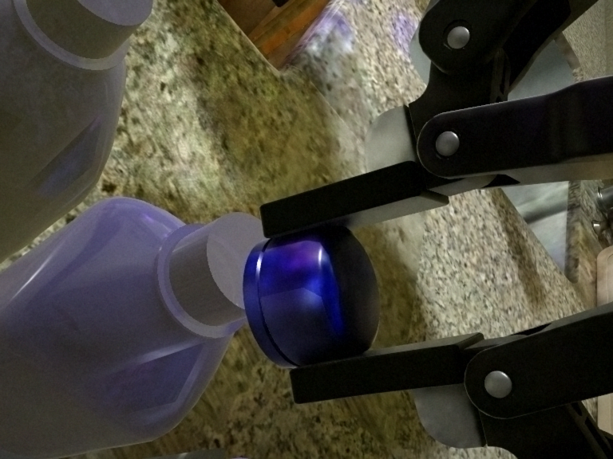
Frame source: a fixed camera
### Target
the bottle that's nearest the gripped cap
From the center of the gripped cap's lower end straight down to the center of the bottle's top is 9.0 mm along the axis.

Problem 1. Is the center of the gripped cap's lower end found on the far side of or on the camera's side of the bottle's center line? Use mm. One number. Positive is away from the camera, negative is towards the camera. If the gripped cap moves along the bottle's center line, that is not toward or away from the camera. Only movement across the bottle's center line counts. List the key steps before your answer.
Leading end at (283, 301), bottle at (249, 260)
Gap along the axis ≈ 9.0 mm
Pushed straight on, it lands at (258, 310)
Its miss has a component of 10.6 px towards the camera
Scale that way ≈ 2.97 px/mm
Offset = 10.6 / 2.97 = 3.6 mm
So: -3.6

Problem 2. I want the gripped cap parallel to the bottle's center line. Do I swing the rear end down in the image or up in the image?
Up

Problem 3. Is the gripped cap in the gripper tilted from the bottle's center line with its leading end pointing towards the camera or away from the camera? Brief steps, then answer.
Leading end at (283, 301)
10 mm back along its center line: (319, 293)
If it were straight, that would be at (313, 291)
The difference has a component of 5.8 px away from the camera
At about 2.94 px/mm, that's 5.8 / 2.94 = 2.0 mm
Its rear end leans asin(2.0 / 10) = 12° that way, so its leading end points towards the camera
So: Towards
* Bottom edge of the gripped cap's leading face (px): (300, 365)
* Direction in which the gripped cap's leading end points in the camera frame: [-0.85, 0.24, 0.48]
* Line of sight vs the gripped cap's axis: 58°
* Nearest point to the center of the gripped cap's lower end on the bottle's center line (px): (273, 249)
